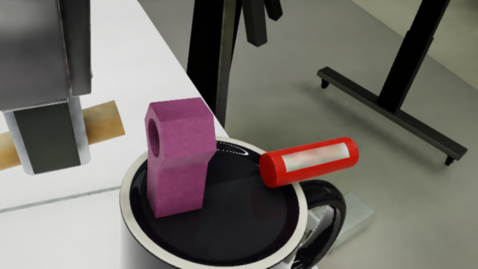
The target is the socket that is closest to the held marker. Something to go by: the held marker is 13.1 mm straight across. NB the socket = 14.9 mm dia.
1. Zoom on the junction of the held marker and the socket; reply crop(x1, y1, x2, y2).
crop(0, 0, 240, 240)
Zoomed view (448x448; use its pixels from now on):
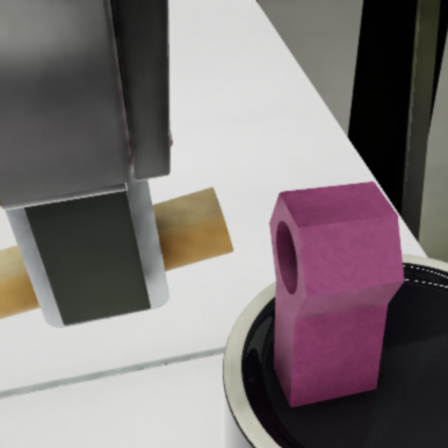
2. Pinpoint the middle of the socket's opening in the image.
(286,257)
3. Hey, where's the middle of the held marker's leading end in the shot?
(223,219)
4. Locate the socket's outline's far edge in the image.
(277,257)
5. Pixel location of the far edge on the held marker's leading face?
(221,219)
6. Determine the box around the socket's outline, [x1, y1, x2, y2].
[276, 220, 297, 294]
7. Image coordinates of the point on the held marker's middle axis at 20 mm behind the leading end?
(117,250)
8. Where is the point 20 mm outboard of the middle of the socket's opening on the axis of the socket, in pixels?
(183,272)
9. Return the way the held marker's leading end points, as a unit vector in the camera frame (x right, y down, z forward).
[0.91, -0.30, 0.27]
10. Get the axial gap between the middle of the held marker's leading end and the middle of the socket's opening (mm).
11
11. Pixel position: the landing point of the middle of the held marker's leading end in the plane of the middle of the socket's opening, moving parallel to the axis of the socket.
(281,212)
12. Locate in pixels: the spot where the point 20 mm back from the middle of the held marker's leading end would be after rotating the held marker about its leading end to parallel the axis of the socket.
(113,232)
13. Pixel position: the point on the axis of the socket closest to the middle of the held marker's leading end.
(229,265)
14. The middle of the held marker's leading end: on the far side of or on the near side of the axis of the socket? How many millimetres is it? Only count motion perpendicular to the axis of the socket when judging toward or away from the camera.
1 mm to the near side
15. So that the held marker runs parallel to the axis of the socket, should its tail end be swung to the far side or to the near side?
Near side
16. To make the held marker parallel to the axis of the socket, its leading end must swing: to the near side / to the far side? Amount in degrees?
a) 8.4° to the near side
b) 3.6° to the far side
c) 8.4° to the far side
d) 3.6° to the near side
c
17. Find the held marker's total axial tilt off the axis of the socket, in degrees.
12.7
